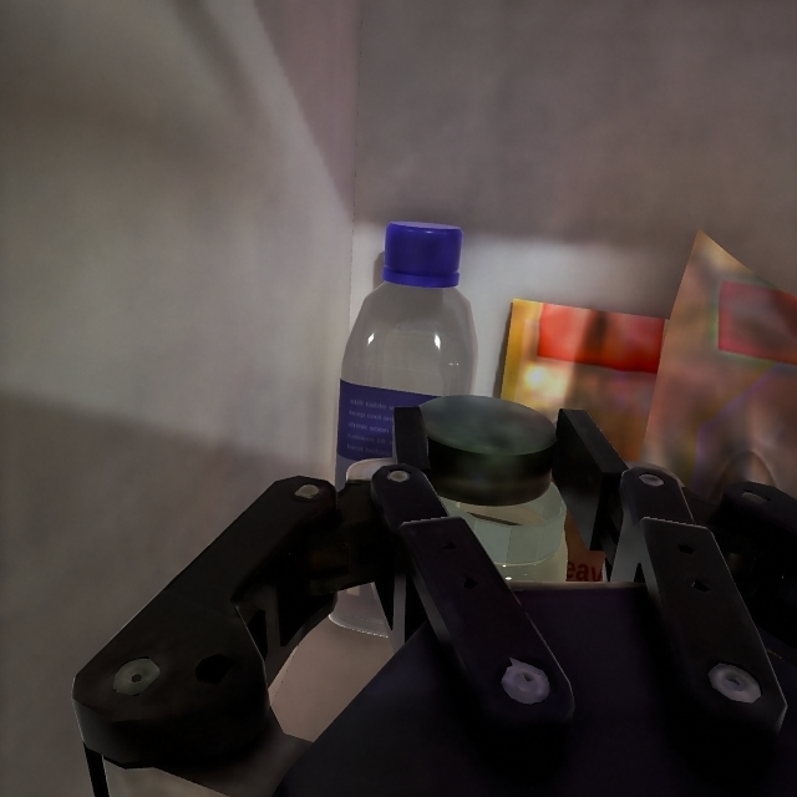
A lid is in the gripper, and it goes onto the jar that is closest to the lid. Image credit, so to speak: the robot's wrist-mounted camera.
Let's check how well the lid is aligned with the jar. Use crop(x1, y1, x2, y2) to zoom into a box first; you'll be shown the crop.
crop(320, 330, 650, 660)
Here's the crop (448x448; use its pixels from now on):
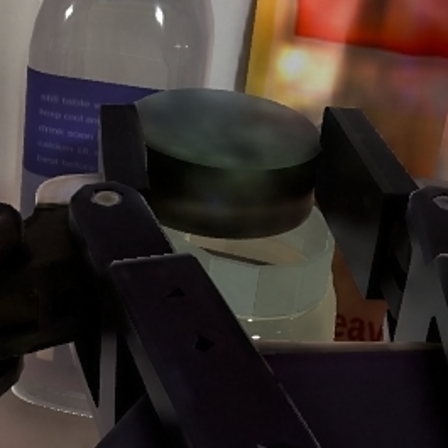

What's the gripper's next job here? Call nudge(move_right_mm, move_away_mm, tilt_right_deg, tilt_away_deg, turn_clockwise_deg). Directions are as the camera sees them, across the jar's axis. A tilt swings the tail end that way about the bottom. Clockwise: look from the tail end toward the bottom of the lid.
nudge(8.7, -1.2, 0, -1, 0)
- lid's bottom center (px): [212, 188]
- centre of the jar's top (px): [247, 220]
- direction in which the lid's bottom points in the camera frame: [-0.08, 0.94, 0.34]
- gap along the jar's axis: 6.1 mm
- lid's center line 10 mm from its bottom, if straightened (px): [217, 147]
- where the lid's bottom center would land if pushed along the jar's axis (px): [209, 212]
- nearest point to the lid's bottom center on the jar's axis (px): [251, 196]
